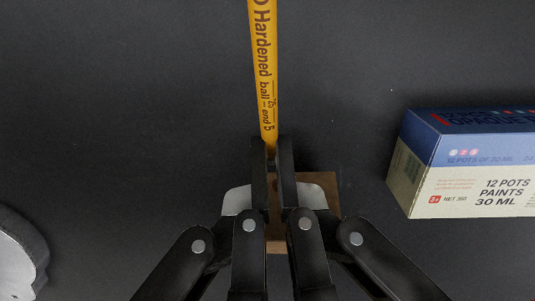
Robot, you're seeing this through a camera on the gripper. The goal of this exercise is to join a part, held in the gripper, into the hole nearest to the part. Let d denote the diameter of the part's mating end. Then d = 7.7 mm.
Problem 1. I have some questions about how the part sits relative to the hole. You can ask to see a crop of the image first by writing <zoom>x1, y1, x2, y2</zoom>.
<zoom>210, 130, 310, 230</zoom>
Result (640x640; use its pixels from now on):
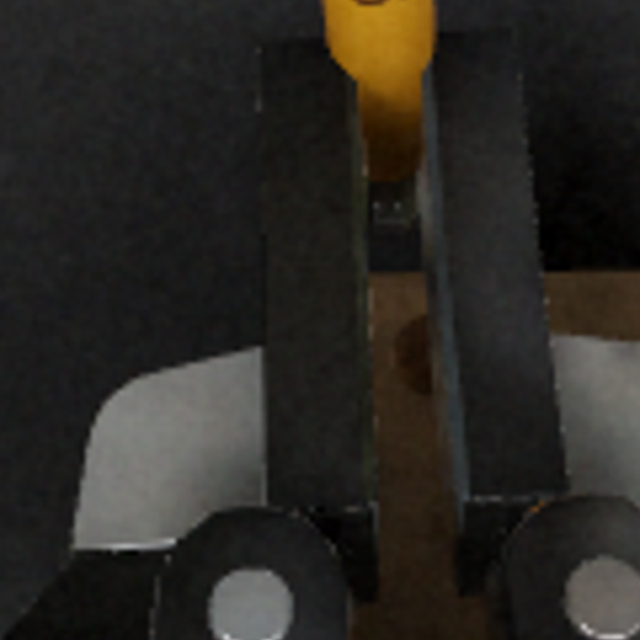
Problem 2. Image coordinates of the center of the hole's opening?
[437, 353]
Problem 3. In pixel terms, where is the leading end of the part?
[390, 212]
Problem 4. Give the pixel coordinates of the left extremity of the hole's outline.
[391, 361]
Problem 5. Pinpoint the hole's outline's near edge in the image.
[444, 396]
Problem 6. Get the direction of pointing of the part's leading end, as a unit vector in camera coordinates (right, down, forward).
[0.04, 0.54, 0.84]
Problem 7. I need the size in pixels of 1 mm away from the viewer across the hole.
8.9
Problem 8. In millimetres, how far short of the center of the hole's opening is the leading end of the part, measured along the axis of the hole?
32.5 mm
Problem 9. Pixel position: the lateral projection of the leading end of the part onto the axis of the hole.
[414, 193]
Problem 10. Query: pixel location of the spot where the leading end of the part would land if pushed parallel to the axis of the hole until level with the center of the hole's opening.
[417, 371]
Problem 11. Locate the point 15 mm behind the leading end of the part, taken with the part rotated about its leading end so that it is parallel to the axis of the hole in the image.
[374, 116]
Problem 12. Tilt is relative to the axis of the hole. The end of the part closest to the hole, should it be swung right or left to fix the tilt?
It should be swung right.
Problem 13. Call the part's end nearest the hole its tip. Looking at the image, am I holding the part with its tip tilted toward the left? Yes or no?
Yes
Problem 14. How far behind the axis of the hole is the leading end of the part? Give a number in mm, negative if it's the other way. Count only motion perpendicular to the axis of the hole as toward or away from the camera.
-1.6
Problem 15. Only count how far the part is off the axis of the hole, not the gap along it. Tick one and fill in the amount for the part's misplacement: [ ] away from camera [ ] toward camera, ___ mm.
Toward camera, 1.6 mm
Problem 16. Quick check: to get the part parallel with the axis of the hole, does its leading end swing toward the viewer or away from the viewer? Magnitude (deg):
Toward, 1°
